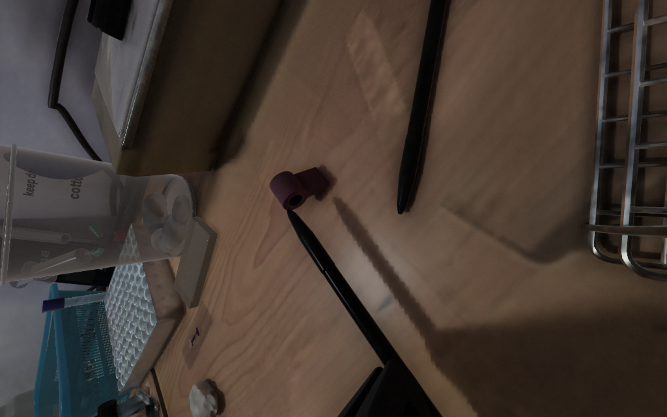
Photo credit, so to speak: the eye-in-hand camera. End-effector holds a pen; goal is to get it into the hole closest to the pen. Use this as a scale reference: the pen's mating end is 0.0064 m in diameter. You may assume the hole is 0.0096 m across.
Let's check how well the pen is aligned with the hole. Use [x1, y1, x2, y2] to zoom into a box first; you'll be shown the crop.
[220, 170, 320, 270]
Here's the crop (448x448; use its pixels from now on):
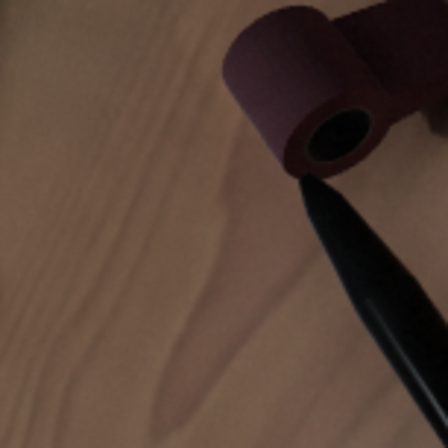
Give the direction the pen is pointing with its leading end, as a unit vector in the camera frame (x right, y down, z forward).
[-0.58, -0.73, 0.37]
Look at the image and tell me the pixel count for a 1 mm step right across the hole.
7.5
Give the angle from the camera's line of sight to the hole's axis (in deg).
57 deg
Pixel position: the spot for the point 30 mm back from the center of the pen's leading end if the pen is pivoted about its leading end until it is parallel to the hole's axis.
[431, 357]
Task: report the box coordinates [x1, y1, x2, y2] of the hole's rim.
[307, 109, 370, 162]
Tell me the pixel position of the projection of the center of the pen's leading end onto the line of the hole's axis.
[357, 160]
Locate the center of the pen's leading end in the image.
[304, 176]
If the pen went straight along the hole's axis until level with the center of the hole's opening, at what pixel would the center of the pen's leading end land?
[286, 150]
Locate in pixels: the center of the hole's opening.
[339, 136]
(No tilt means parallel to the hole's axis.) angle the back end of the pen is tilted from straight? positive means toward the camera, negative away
-5°
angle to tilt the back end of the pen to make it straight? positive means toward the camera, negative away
+5°
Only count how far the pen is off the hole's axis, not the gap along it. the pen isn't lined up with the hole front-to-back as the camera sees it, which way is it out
forward, toward the camera
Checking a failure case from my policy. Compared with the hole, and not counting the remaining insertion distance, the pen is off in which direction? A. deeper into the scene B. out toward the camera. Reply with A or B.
B
